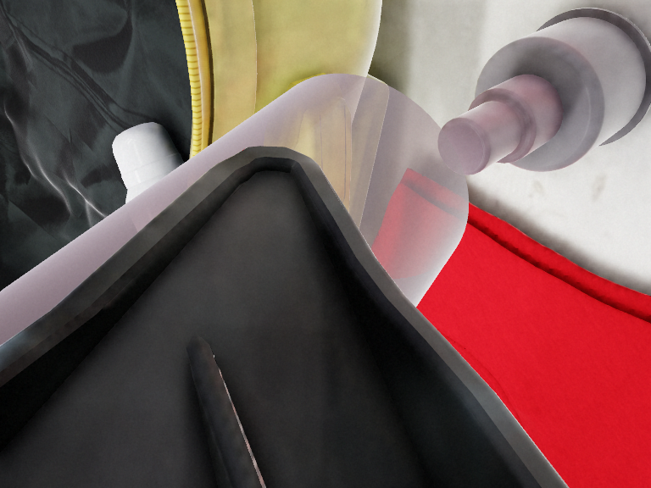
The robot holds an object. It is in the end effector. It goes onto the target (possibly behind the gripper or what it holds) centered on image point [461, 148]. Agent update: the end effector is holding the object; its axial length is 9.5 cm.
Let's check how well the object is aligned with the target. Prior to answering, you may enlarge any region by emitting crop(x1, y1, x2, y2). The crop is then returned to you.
crop(220, 0, 610, 390)
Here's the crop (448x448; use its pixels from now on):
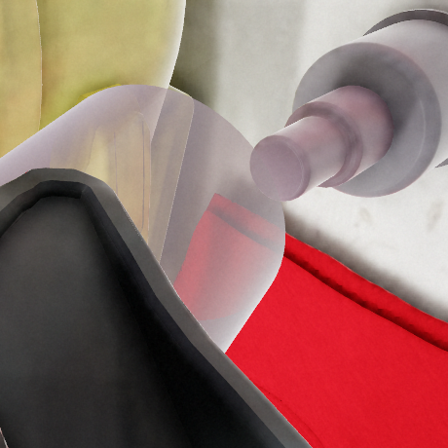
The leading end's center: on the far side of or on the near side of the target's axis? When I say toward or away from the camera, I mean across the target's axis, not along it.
near side
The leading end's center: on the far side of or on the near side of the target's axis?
near side
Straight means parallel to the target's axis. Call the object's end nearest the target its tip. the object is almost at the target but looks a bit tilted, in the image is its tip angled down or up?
its tip is angled up.
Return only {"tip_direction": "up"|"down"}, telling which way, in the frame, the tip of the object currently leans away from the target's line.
{"tip_direction": "up"}
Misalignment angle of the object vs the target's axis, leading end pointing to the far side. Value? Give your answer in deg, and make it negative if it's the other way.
5
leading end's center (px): [158, 212]
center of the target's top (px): [276, 170]
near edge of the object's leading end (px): [257, 153]
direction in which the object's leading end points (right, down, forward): [0.50, -0.54, 0.68]
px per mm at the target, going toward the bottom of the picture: 4.3
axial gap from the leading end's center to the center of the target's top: 43.3 mm
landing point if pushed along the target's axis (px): [280, 148]
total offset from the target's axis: 5.5 mm
